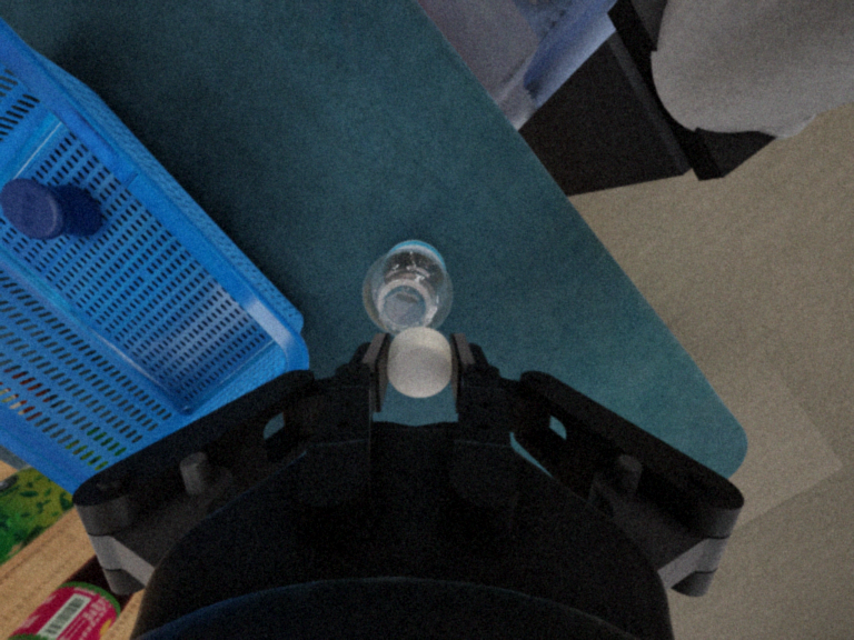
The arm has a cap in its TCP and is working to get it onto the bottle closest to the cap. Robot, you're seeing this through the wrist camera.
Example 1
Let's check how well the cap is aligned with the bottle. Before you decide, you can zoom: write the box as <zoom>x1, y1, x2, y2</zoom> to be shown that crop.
<zoom>350, 260, 500, 410</zoom>
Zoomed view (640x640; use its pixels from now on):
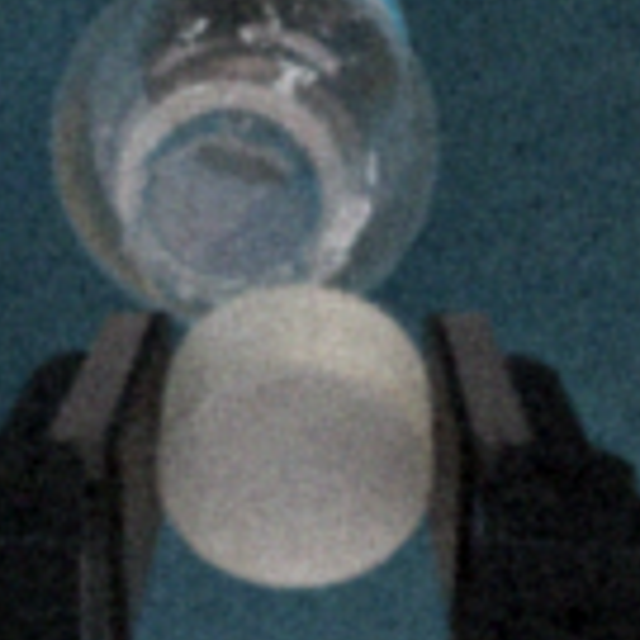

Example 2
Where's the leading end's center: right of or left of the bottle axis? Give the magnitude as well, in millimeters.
12.1 mm right

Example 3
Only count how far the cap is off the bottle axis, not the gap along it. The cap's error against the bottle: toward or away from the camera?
Away

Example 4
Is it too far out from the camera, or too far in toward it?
Too far out from the camera, 14.4 mm.

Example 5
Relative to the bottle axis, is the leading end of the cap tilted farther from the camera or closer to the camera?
closer
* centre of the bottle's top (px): x=222, y=232
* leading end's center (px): x=298, y=400
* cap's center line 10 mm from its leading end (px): x=295, y=448
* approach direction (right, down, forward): [0.00, -0.30, 0.95]
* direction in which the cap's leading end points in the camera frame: [0.00, -0.42, 0.91]
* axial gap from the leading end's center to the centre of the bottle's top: 14.8 mm
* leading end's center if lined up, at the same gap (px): x=211, y=269
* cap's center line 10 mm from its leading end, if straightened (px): x=295, y=437
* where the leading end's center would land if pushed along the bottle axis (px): x=300, y=353
